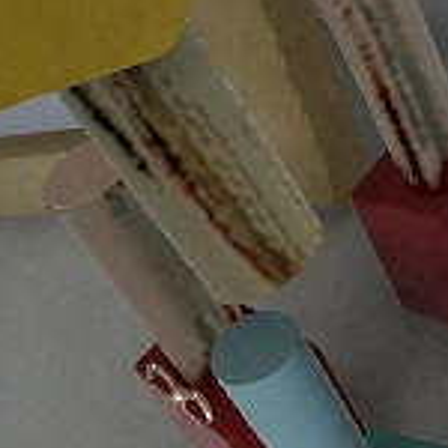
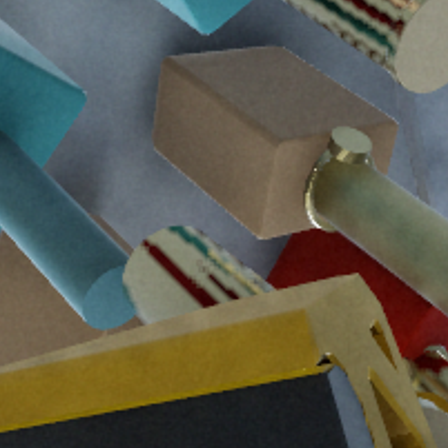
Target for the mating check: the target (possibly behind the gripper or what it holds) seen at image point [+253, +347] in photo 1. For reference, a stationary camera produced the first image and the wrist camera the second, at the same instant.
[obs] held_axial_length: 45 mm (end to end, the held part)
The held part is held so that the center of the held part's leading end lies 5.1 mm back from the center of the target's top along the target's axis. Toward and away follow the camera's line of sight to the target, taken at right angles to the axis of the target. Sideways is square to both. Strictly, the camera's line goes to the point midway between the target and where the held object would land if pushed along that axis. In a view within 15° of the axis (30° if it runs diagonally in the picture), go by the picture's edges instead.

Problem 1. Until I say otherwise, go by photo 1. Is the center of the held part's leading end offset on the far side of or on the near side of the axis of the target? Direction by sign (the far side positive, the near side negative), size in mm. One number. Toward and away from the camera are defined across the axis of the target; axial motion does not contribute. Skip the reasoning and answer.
4
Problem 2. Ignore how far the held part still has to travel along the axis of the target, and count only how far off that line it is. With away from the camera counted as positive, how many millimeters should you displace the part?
-4 mm
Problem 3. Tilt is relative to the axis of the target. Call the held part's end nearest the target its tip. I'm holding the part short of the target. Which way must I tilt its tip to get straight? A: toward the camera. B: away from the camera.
B
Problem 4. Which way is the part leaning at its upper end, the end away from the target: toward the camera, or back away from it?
Back away from it
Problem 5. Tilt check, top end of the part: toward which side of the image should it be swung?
Right
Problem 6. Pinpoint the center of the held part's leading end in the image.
(266, 259)
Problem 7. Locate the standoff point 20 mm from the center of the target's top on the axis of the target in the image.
(154, 197)
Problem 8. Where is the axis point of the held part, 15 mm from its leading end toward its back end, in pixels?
(179, 137)
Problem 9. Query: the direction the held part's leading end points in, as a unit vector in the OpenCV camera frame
[0.54, 0.71, 0.46]
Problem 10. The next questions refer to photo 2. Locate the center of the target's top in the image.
(116, 297)
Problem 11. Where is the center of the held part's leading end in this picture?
(171, 274)
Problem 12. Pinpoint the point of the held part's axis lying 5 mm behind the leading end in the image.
(190, 292)
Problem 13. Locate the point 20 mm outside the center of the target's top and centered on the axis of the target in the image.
(208, 395)
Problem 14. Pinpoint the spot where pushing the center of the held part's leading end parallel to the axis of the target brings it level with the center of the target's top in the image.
(148, 252)
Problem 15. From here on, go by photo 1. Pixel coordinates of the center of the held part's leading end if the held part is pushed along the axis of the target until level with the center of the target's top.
(287, 295)
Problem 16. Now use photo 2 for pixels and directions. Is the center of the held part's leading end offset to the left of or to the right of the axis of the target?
right
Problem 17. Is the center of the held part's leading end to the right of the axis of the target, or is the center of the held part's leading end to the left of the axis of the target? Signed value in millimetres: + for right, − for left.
7
